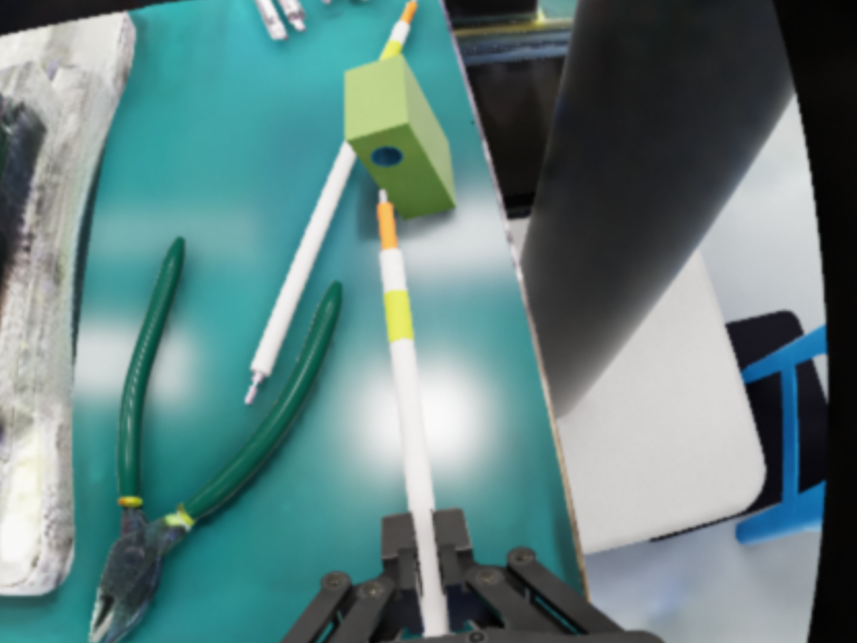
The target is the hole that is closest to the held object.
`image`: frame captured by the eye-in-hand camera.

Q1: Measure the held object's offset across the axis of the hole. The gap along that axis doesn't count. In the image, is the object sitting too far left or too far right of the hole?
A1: Left
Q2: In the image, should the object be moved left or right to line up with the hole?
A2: Right
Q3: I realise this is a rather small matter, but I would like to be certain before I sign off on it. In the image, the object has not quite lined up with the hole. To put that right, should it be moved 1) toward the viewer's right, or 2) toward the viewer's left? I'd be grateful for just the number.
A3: 1
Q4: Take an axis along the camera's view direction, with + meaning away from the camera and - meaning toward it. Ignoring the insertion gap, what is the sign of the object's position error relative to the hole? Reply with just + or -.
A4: +
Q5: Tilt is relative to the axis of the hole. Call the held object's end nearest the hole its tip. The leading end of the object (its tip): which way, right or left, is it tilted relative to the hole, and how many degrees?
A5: Left, 3.8°
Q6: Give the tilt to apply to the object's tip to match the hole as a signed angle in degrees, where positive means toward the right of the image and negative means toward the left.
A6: +3.8°
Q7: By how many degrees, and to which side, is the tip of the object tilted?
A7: 3.8° to the left
